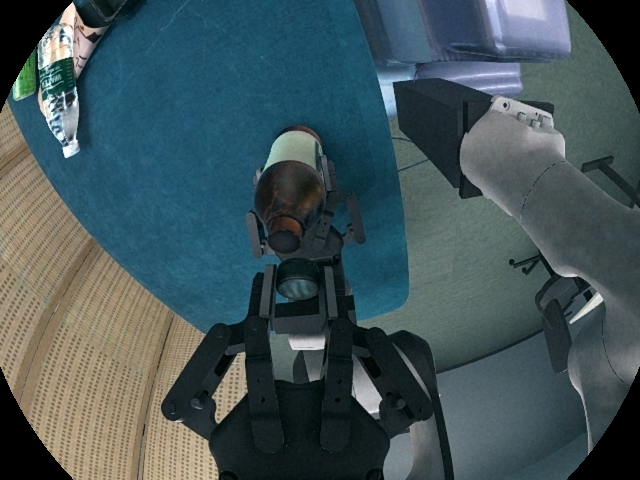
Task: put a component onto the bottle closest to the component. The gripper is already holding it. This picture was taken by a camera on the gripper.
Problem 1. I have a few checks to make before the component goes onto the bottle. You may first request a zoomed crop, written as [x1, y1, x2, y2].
[240, 200, 360, 320]
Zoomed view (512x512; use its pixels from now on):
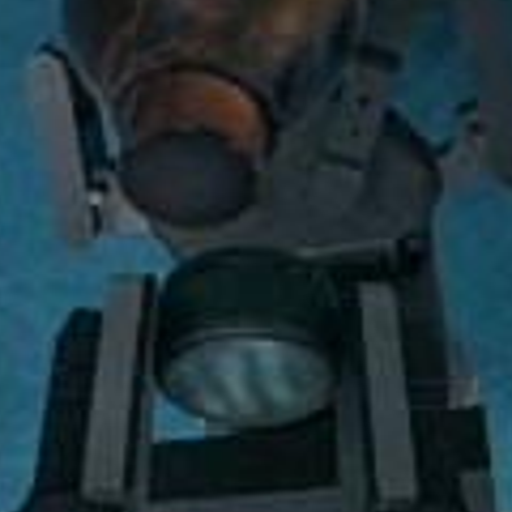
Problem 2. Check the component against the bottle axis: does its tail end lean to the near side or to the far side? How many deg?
far side, 1.8 degrees
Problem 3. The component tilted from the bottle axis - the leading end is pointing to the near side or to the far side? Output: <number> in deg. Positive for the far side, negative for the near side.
-1.8
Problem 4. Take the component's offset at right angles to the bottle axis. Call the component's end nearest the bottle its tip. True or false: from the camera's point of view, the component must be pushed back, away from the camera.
False
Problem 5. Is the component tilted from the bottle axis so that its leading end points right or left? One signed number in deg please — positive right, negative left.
-1.4
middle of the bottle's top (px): (187, 180)
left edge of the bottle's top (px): (115, 173)
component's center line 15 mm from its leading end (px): (246, 381)
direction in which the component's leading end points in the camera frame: [-0.04, -0.71, 0.70]
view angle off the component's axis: 52.8 degrees
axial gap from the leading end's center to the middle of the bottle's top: 23.5 mm
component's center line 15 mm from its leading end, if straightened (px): (244, 379)
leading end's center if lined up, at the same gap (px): (175, 284)
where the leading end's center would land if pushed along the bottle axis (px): (253, 198)
